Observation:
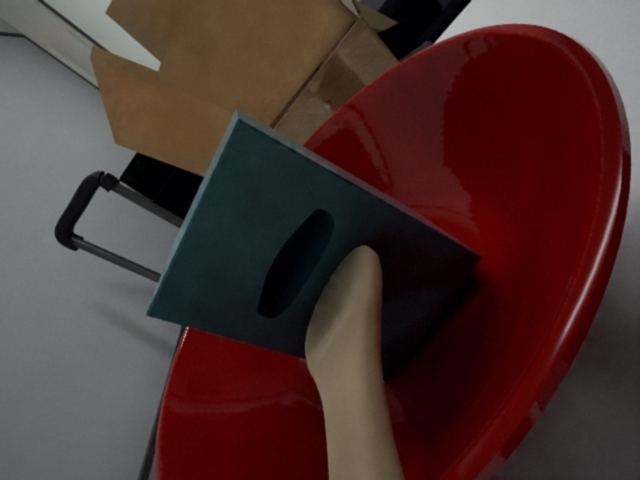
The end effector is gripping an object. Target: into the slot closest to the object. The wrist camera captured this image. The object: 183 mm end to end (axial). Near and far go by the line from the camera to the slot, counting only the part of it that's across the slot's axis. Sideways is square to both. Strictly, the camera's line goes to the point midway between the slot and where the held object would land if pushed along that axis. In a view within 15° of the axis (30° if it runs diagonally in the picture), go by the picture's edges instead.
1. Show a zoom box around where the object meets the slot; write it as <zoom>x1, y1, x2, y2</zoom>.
<zoom>120, 100, 500, 480</zoom>
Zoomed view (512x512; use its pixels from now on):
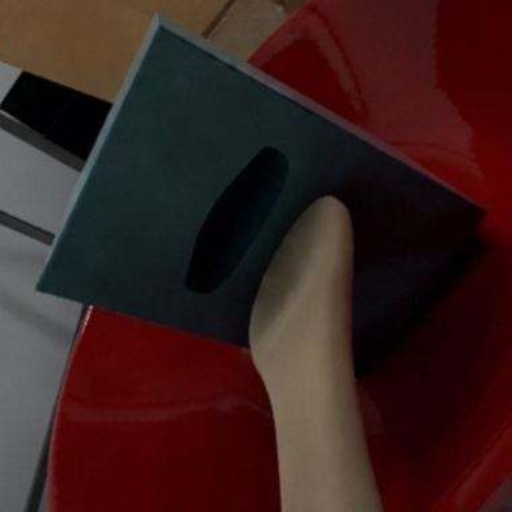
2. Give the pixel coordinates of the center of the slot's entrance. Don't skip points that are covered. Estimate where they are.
[233, 224]
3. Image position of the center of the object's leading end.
[291, 239]
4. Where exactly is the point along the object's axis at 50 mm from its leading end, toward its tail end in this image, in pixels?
[323, 459]
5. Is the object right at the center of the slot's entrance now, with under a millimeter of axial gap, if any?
yes
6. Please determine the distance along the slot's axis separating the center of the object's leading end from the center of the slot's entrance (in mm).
0 mm
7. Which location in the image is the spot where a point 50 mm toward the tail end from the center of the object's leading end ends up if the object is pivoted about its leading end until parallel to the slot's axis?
[425, 482]
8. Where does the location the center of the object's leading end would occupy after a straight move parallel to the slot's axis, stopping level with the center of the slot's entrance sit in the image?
[291, 238]
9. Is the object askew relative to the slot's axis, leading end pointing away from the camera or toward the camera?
away
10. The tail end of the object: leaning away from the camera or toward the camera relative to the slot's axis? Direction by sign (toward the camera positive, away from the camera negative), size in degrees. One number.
10
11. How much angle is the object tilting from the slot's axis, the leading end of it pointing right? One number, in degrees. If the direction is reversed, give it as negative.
10
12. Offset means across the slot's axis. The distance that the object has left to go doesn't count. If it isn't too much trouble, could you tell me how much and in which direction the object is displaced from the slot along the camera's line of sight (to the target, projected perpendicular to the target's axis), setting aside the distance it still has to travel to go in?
9 mm away from the camera
